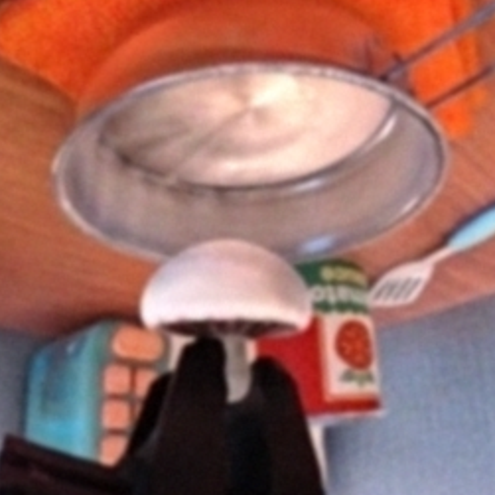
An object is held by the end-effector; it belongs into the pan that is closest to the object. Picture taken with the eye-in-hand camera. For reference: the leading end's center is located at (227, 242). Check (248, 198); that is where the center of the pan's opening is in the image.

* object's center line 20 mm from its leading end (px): (226, 314)
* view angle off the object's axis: 73°
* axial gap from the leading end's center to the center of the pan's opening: 4.6 mm
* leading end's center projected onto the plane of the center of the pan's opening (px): (226, 227)
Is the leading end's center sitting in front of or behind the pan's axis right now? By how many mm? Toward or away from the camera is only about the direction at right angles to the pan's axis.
behind, 16.2 mm
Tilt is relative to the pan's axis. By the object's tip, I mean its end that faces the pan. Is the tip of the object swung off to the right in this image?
Yes.
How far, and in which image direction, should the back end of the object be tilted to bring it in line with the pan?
3° to the right
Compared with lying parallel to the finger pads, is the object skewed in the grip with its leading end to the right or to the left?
left
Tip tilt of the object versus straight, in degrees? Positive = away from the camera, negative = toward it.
-7°
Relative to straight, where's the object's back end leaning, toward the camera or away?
It's leaning away from the camera.
